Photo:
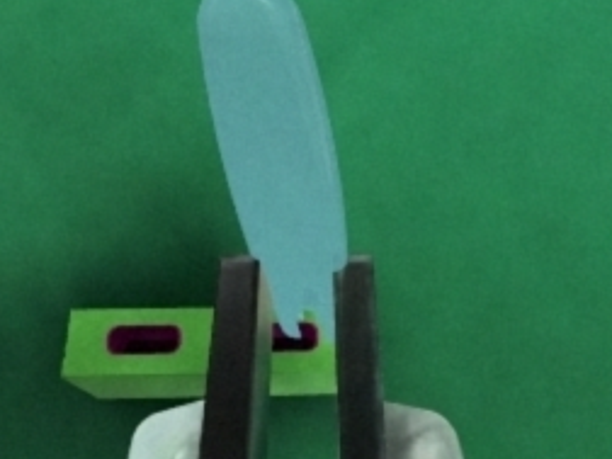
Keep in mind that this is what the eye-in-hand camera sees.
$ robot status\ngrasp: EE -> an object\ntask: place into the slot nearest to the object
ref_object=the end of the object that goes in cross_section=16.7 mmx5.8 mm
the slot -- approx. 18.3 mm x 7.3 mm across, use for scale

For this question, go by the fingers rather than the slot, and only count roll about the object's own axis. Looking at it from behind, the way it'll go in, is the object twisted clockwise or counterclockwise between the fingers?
clockwise
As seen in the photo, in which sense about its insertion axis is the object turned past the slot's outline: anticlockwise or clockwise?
clockwise
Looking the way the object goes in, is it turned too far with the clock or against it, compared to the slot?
With it
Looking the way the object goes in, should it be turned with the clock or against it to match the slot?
Against it
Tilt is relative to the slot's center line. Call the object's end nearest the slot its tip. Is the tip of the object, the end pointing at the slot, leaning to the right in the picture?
Yes
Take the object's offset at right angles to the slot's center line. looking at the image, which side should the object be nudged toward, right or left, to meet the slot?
left
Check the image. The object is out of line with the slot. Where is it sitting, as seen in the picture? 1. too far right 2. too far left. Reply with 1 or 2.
1
